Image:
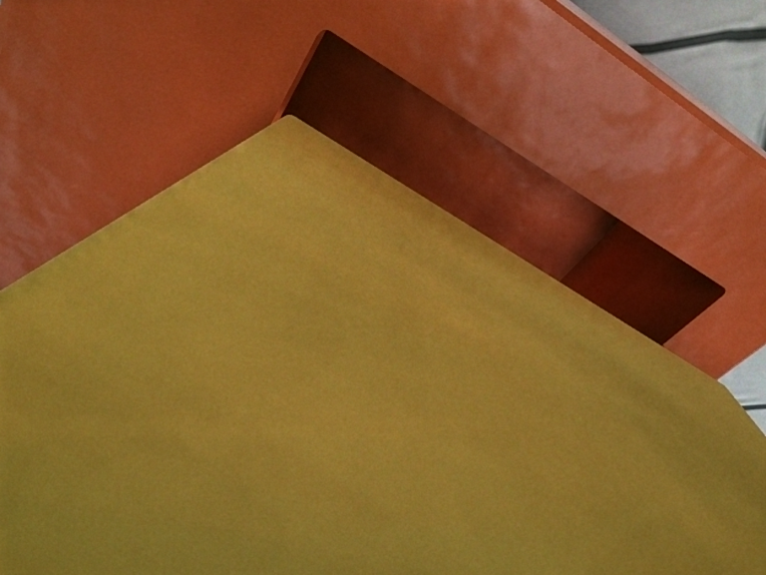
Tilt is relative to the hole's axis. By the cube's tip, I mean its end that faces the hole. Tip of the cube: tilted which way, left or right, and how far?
2° to the right
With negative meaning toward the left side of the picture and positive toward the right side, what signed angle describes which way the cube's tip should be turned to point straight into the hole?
-2°
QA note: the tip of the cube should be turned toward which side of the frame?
Left
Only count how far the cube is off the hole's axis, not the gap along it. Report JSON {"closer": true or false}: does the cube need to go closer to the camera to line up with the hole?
{"closer": true}
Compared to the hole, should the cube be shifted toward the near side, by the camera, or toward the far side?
Toward the near side, 6.9 mm.
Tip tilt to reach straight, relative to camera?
11° toward the camera.
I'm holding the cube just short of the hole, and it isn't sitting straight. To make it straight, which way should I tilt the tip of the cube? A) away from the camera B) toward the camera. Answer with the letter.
B
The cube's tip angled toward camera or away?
away
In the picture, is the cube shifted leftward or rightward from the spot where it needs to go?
It's shifted leftward.
